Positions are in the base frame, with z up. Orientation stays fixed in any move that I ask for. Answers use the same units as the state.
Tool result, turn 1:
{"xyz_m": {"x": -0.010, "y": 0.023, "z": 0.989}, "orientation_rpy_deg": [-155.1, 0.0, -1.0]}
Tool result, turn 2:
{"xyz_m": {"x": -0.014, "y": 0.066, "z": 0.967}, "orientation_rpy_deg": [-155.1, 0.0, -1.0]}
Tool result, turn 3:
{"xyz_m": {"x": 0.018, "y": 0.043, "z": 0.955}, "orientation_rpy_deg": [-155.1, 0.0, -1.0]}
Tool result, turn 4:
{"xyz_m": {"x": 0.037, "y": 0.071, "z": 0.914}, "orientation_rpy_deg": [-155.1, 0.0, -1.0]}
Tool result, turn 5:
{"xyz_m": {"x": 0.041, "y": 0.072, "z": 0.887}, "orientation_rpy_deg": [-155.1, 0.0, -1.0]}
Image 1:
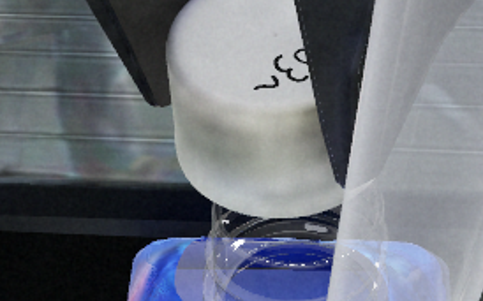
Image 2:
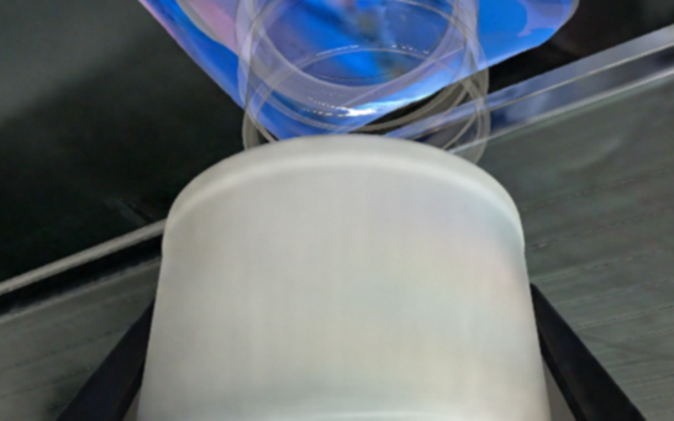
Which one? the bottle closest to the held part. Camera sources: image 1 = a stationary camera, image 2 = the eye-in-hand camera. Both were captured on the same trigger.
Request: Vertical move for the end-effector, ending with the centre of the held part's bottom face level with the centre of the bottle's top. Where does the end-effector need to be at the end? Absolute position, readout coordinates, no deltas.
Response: {"x": 0.041, "y": 0.072, "z": 0.870}
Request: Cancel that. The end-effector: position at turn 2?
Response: {"x": -0.014, "y": 0.066, "z": 0.967}
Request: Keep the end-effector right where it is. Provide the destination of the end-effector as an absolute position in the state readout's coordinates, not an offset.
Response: {"x": 0.041, "y": 0.072, "z": 0.887}
